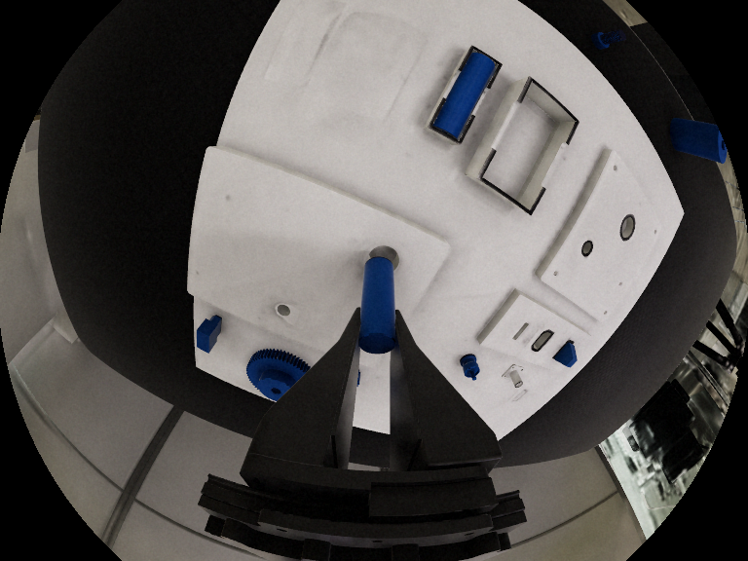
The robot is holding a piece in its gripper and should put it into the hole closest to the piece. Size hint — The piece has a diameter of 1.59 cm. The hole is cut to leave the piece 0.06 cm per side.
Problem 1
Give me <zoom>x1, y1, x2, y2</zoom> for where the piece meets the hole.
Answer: <zoom>290, 210, 460, 380</zoom>
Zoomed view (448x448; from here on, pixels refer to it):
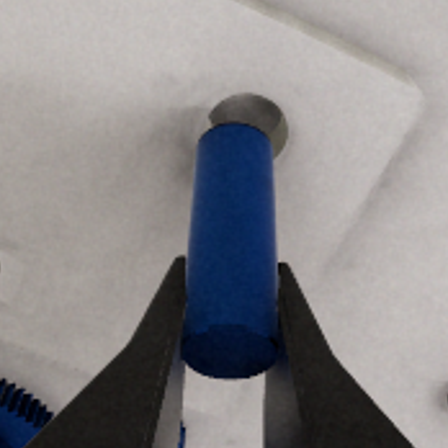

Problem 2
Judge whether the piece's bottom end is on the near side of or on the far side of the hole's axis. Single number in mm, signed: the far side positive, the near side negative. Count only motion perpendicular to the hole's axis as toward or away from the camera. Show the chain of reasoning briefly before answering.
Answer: Leading end at [234, 151], hole at [246, 132]
Gap along the axis ≈ 4.2 mm
Pushed straight in, it lands at [234, 142]
Its miss has a component of 9.8 px to the far side
Scale that way ≈ 4.34 px/mm
Offset = 9.8 / 4.34 = 2.3 mm
Answer: +2.3

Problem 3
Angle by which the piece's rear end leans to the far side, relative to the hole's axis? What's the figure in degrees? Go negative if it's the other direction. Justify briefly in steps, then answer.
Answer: Leading end at [234, 151]
30 mm back along its center line: [231, 263]
If it were straight, that would be at [234, 229]
The difference has a component of 36.5 px to the far side
At about 4.89 px/mm, that's 36.5 / 4.89 = 7.5 mm
Its rear end leans asin(7.5 / 30) = 14° that way, so its leading end points to the near side
Answer: +14
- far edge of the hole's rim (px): [247, 169]
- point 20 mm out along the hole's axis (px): [248, 177]
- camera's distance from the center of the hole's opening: 14.3 cm
